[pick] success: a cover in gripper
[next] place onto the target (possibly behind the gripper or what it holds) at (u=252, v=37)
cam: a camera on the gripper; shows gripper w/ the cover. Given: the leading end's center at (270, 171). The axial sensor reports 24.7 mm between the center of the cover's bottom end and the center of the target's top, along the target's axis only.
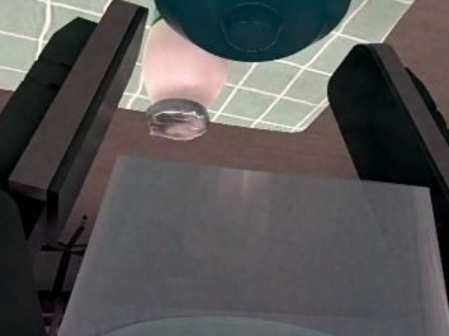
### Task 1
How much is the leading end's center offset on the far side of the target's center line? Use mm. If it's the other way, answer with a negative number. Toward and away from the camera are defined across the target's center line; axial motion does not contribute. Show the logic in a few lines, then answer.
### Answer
Leading end at (270, 171), target at (252, 37)
Gap along the axis ≈ 24.7 mm
Pushed straight on, it lands at (268, 45)
Its miss has a component of 7.8 px away from the camera
Scale that way ≈ 3.06 px/mm
Offset = 7.8 / 3.06 = 2.5 mm
=> 2.5

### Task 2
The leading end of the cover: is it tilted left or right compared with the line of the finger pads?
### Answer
Right

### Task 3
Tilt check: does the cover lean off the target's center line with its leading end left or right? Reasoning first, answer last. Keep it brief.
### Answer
Leading end at (270, 171)
20 mm back along its center line: (257, 326)
If it were straight, that would be at (273, 332)
The difference has a component of 14.6 px left
At about 7.46 px/mm, that's 14.6 / 7.46 = 2.0 mm
Its tail end leans asin(2.0 / 20) = 6° that way, so its leading end points right
=> Right

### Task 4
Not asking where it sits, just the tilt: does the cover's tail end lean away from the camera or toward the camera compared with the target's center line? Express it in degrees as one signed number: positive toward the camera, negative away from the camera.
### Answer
-21
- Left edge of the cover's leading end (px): (123, 156)
